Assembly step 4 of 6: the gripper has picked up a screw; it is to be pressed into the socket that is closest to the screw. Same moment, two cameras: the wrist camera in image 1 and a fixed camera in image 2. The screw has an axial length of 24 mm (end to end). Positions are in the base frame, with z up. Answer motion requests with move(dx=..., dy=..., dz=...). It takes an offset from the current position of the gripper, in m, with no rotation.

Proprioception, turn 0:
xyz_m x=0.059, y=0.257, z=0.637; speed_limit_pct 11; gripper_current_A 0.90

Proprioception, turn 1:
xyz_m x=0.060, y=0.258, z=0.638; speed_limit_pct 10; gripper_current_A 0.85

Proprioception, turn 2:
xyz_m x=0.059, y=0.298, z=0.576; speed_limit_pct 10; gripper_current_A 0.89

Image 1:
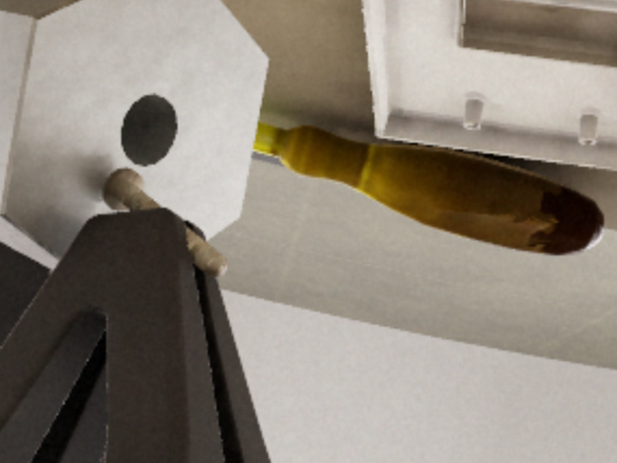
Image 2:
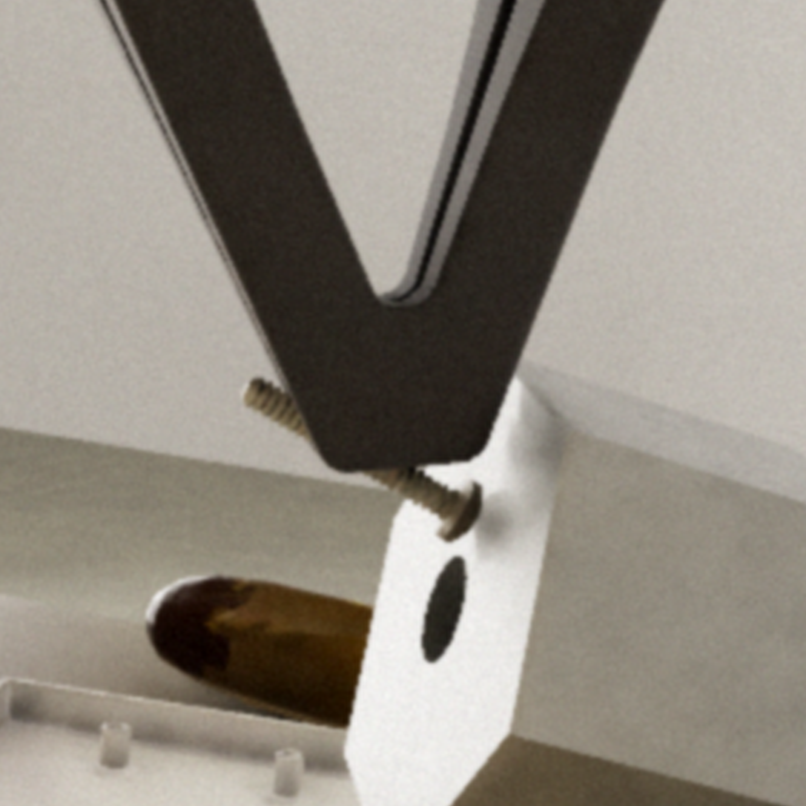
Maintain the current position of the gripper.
move(dx=0.000, dy=0.000, dz=0.000)
